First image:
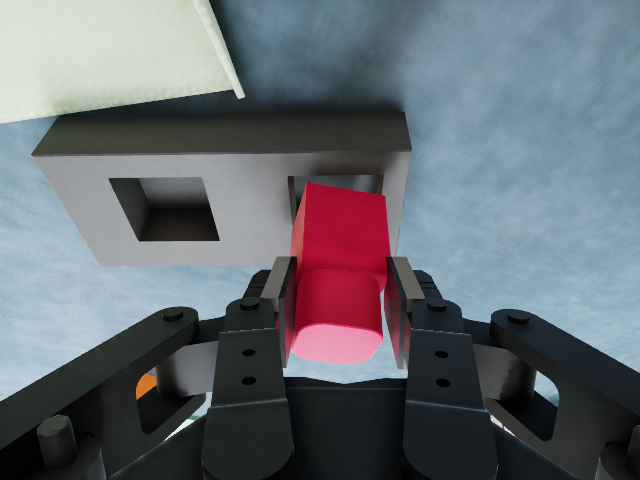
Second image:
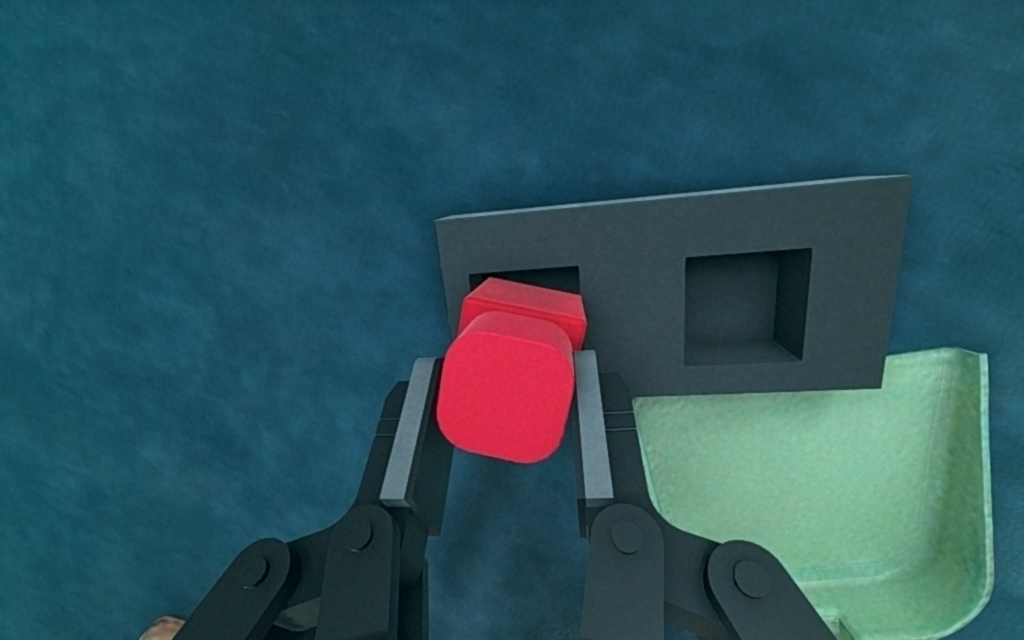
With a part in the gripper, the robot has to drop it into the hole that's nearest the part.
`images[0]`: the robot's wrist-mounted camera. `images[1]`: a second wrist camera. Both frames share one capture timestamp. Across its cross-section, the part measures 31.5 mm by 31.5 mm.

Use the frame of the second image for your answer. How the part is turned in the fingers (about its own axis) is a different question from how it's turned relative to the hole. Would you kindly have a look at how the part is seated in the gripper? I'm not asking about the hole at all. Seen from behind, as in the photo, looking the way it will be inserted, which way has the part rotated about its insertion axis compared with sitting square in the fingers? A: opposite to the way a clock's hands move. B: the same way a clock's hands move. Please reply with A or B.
B
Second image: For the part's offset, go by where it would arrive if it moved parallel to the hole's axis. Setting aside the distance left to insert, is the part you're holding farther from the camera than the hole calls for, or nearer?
Farther
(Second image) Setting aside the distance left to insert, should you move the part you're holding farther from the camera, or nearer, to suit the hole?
Nearer
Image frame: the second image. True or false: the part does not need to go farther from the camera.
True
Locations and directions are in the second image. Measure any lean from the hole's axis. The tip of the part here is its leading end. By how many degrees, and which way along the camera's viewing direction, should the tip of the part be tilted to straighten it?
4° toward the camera
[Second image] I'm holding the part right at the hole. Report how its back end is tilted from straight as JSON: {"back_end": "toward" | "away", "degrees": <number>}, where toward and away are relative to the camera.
{"back_end": "toward", "degrees": 4}
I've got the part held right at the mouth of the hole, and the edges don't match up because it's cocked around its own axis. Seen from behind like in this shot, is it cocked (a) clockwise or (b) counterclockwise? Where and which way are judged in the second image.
a
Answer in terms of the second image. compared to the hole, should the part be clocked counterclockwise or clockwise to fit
counterclockwise
